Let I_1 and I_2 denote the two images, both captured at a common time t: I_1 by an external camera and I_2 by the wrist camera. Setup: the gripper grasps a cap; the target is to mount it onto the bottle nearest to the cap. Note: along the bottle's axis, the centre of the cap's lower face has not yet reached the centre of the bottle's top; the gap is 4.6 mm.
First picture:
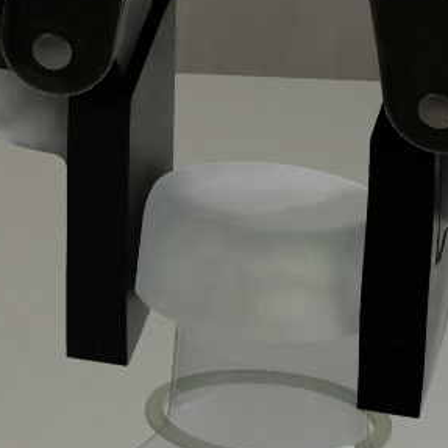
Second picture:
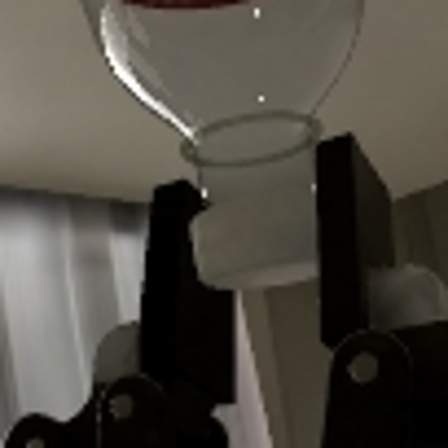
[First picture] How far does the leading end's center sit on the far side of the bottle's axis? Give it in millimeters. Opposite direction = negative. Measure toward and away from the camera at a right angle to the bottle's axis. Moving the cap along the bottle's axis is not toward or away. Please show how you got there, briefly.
The first picture: leading end at [260, 297], bottle at [276, 330]
The second picture: leading end at [266, 212], bottle at [260, 193]
Let g be the gap along the axis, d the offset away from the first picture's camera, and s the offset to the right in the first picture
s ≈ -2.1 mm
In the first picture it looks 3.5 mm out along the axis: 0.94 g + 0.35 d = 3.5
In the second picture it looks 0.5 mm across the axis (right is positive): 0.52 d - 0.85 s = 0.5
Solving: g = 4.6 mm, d = -2.5 mm
=> -2.5
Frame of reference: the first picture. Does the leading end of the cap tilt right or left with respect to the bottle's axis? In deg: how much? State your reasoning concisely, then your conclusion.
Leading end at [260, 297]
10 mm back along its center line: [268, 211]
If it were straight, that would be at [267, 211]
The difference has a component of 1.2 px right
At about 9.13 px/mm, that's 1.2 / 9.13 = 0.1 mm
Its rear end leans asin(0.1 / 10) = 1° that way, so its leading end points left
=> Left, 1 degree
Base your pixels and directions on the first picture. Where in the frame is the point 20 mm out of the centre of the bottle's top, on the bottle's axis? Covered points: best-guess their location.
[291, 160]
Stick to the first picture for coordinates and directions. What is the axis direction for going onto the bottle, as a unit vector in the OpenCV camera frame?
[-0.07, 0.93, 0.36]
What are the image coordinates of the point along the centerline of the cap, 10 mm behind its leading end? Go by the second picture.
[275, 265]
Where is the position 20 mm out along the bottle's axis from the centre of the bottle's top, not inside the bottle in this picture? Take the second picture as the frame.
[278, 297]
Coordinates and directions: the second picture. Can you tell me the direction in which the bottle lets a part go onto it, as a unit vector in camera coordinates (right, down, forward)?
[-0.15, -0.95, 0.27]
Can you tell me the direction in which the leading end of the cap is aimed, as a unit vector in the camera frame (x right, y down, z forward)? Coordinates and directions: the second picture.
[-0.15, -0.96, 0.25]
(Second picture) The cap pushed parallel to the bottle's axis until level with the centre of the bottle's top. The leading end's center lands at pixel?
[262, 188]
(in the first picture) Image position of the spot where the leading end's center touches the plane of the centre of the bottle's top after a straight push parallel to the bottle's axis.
[256, 336]
